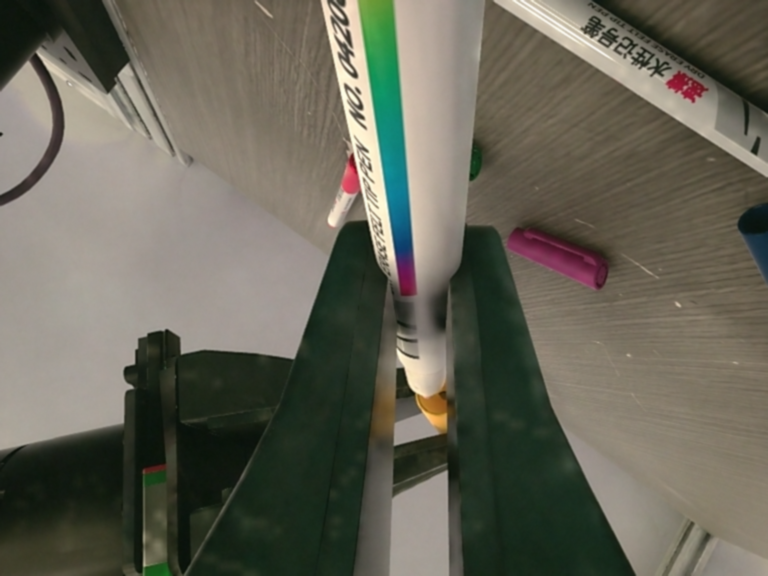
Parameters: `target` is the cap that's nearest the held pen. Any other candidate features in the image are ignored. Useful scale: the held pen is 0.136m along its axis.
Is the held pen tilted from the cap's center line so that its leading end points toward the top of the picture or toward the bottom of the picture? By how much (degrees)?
1 degree down
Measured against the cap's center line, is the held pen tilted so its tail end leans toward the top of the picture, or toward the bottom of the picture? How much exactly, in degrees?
1 degree up
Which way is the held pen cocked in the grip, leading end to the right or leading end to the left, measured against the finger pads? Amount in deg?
0 degrees
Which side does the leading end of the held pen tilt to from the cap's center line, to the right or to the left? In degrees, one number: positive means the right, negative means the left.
-8
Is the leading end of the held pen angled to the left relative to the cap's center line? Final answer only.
yes
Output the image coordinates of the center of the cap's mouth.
(437, 393)
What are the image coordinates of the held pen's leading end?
(427, 394)
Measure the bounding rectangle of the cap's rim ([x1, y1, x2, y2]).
[419, 375, 457, 413]
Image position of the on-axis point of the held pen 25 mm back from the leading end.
(425, 365)
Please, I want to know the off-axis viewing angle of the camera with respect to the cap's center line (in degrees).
14
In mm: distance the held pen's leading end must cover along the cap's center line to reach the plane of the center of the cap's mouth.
Hard to tell from nearly end-on: probably 0 to 12 mm. A side view would settle it.
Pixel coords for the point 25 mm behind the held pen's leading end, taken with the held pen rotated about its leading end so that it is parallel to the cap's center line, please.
(409, 368)
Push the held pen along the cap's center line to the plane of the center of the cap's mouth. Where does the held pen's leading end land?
(428, 395)
